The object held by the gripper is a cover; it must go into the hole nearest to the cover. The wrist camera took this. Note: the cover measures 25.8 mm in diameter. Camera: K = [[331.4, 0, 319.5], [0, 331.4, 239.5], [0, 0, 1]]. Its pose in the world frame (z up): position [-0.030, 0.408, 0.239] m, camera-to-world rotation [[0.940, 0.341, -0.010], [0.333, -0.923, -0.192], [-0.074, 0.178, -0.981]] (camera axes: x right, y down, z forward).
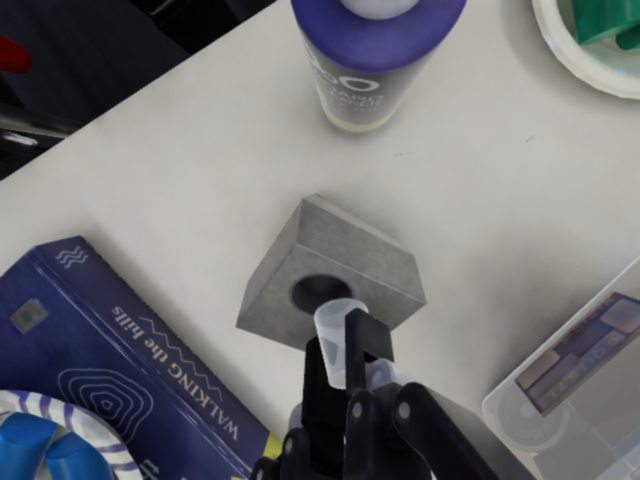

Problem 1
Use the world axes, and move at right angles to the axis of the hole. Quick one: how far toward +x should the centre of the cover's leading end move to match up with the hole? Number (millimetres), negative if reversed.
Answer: -11
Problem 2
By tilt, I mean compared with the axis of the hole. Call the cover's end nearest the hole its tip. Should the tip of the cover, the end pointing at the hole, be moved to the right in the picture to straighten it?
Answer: Yes
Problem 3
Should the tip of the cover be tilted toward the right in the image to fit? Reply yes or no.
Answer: yes
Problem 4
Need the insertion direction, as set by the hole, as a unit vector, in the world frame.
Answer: [-0.19, 0.45, -0.87]
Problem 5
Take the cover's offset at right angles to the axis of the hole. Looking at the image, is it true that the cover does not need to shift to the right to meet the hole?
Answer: Yes
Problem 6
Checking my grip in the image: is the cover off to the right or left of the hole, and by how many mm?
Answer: Right, 9 mm
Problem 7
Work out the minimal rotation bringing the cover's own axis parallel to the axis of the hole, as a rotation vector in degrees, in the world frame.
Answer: [-3, -8, -3]
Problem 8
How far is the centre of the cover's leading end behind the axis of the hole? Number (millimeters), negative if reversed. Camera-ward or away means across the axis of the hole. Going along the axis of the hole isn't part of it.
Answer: 9
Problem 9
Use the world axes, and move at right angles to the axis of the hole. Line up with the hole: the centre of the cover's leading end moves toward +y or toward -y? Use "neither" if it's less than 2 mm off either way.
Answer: +y
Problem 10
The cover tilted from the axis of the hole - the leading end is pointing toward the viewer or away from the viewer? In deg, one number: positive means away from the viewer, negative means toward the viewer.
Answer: -5
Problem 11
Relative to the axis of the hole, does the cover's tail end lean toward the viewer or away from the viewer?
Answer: away
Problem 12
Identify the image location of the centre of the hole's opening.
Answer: x=321, y=296
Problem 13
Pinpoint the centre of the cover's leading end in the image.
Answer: x=341, y=314
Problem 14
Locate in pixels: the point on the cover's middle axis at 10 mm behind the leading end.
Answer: x=343, y=333
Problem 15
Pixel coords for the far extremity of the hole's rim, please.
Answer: x=322, y=315
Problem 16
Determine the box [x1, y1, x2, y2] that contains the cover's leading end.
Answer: [314, 298, 367, 328]
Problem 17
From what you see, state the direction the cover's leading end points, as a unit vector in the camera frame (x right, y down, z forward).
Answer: [-0.09, -0.70, 0.71]
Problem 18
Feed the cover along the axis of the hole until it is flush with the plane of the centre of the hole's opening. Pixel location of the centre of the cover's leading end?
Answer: x=340, y=308
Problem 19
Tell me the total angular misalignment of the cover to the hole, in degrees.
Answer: 9 degrees
